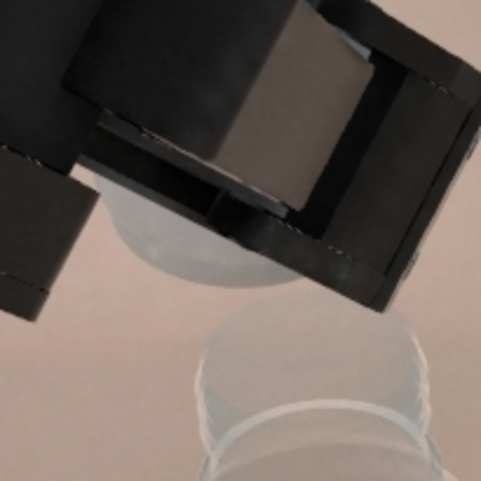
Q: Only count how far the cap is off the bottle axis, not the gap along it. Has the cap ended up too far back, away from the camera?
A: Yes

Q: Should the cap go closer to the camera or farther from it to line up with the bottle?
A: Closer

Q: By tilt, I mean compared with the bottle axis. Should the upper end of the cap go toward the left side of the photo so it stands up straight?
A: Yes

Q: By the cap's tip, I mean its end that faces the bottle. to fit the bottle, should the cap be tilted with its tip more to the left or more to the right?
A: right

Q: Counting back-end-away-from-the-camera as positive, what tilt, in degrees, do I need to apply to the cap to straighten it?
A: 5 degrees

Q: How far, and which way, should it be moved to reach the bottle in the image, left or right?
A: 6.6 mm right

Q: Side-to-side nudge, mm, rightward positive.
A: 6.6 mm

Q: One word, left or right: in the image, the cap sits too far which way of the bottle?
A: left
